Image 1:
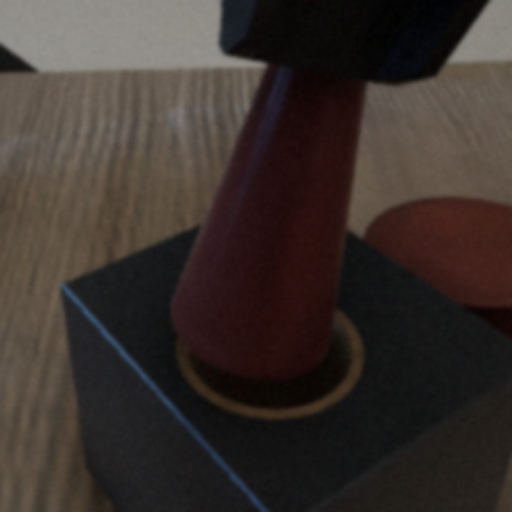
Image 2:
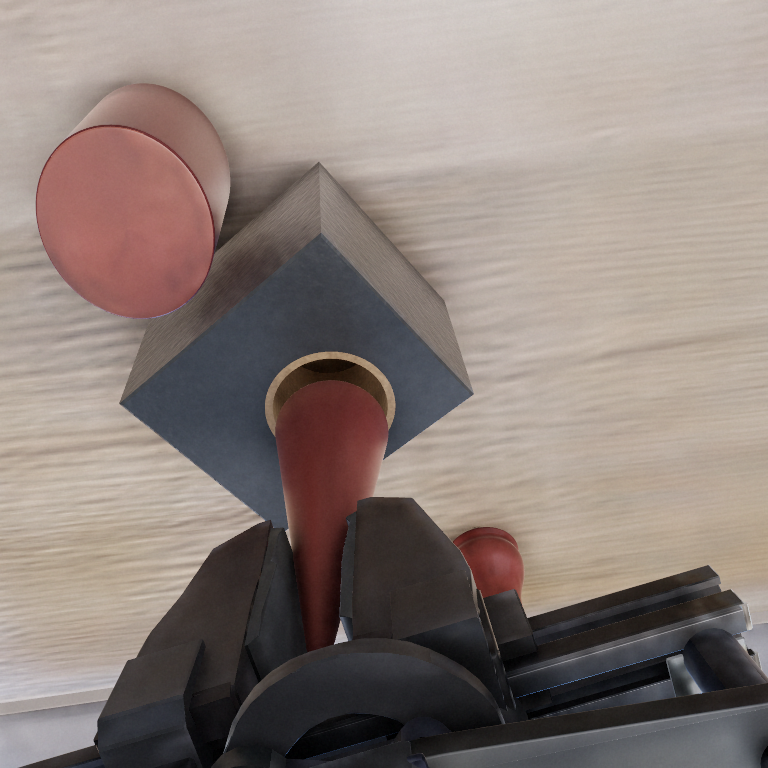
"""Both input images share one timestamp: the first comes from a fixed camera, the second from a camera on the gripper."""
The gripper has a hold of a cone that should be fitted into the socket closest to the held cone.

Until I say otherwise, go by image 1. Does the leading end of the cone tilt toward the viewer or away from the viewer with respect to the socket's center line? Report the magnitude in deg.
2° toward

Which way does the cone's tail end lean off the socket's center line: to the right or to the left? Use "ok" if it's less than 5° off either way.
Right

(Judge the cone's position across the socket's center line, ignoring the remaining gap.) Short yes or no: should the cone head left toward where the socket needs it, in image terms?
No

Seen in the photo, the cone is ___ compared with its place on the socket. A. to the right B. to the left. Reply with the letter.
B

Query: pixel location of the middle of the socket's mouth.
[269, 346]

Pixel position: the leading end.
[250, 322]

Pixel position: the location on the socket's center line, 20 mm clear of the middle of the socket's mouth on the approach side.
[273, 244]

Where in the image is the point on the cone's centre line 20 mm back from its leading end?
[279, 215]

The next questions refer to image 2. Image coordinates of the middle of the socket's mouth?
[330, 408]

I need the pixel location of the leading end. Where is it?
[332, 432]

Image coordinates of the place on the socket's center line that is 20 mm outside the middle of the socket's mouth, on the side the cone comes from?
[332, 461]

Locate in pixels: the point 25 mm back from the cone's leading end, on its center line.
[329, 484]

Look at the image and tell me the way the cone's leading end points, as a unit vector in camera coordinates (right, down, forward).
[-0.03, -0.35, 0.94]

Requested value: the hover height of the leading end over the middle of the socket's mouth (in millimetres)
5.0

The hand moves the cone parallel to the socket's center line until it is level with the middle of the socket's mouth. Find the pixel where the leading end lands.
[331, 420]

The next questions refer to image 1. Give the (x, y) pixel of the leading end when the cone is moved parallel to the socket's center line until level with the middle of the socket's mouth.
[249, 345]
